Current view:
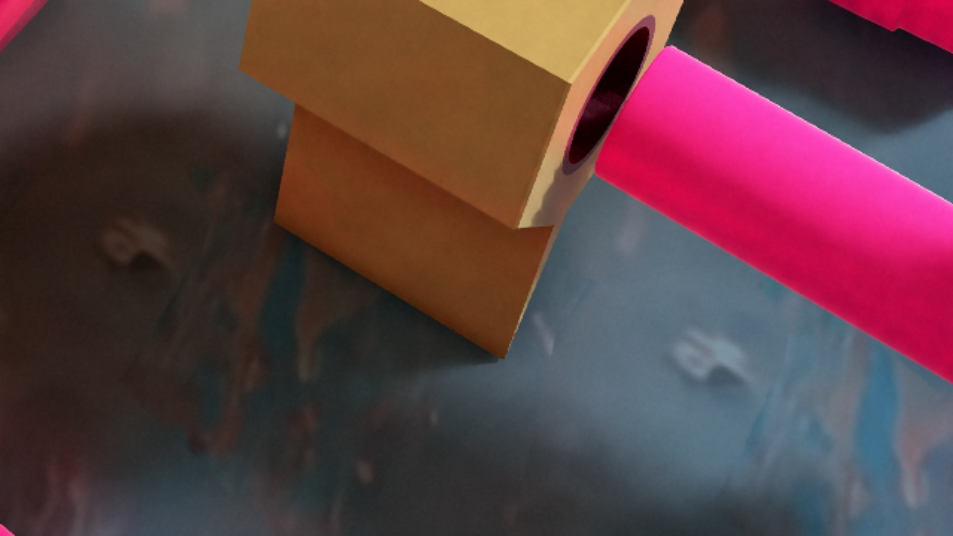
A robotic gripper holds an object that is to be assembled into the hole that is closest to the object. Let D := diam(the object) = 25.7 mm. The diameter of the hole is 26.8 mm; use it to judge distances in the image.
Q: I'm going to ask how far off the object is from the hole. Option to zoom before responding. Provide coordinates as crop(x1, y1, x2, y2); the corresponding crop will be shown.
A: crop(473, 0, 953, 480)
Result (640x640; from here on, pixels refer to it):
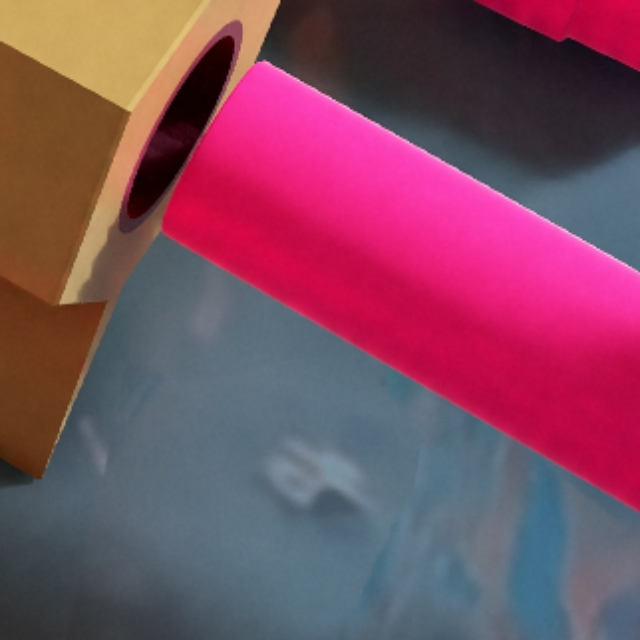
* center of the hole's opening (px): (181, 128)
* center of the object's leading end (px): (211, 146)
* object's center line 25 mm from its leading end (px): (379, 243)
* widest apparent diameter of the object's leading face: 199 px
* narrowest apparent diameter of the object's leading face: 23 px
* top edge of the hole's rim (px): (232, 36)
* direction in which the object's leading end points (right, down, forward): [-0.85, -0.51, 0.15]
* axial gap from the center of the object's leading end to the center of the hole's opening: 4 mm
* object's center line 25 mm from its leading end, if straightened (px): (380, 239)
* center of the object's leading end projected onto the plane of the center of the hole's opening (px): (181, 130)

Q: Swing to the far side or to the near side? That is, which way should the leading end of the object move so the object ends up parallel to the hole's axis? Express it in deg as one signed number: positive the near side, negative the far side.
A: -4

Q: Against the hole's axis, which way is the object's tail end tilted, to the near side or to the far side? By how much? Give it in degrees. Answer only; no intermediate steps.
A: 4° to the far side
